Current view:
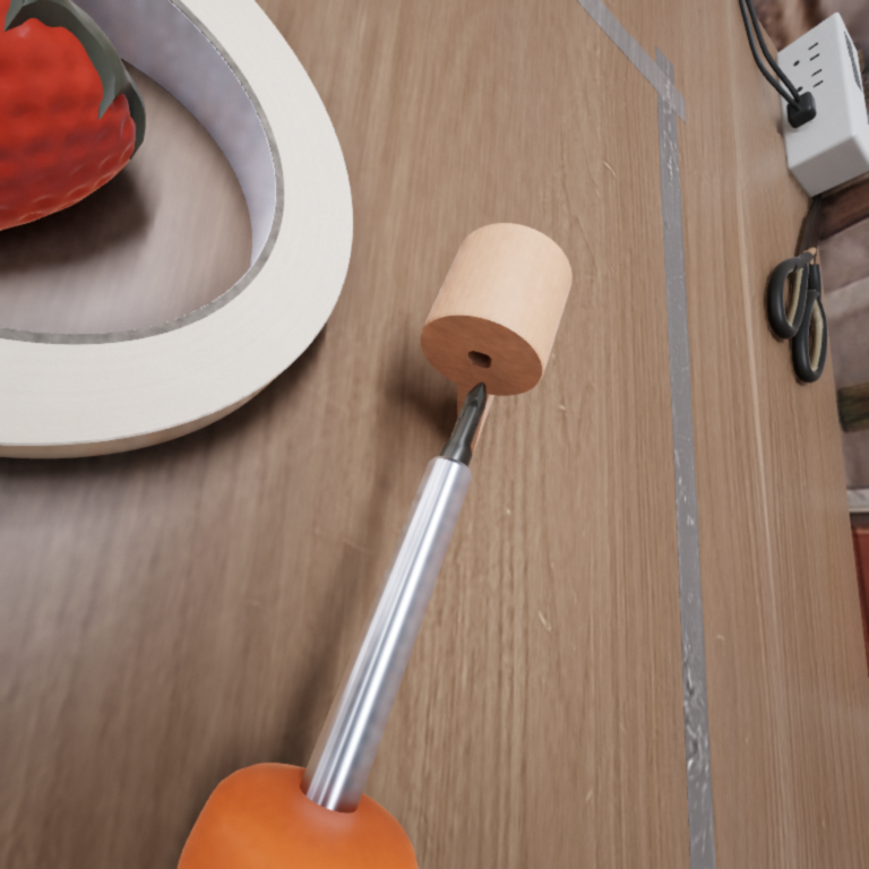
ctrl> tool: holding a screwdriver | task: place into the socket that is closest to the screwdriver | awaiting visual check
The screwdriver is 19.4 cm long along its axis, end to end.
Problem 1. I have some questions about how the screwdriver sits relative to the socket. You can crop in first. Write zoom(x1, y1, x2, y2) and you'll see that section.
zoom(360, 300, 580, 520)
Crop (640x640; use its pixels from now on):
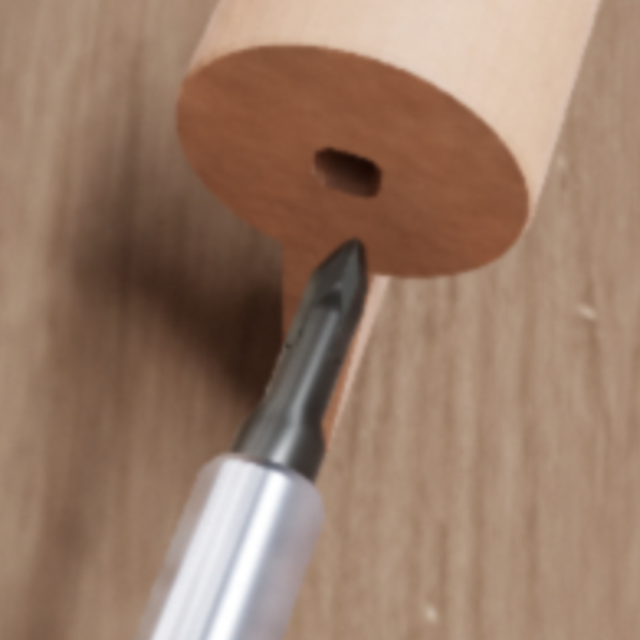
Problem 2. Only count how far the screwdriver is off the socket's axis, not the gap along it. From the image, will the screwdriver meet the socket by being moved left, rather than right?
Yes
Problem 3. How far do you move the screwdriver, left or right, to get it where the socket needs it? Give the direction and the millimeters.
2.4 mm left
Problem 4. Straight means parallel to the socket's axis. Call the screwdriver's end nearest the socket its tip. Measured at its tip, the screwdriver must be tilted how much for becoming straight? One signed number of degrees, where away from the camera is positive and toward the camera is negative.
-2°
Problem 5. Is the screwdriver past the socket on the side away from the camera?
No
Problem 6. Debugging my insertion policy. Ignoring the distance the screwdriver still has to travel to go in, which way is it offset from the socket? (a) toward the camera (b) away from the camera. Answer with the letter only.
a
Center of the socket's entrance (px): (346, 173)
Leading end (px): (355, 243)
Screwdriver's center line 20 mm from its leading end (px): (260, 495)
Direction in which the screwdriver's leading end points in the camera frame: [0.35, -0.84, 0.41]
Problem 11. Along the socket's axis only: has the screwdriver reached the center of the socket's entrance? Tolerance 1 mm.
No
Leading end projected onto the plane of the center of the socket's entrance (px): (385, 162)
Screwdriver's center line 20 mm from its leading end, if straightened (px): (260, 499)
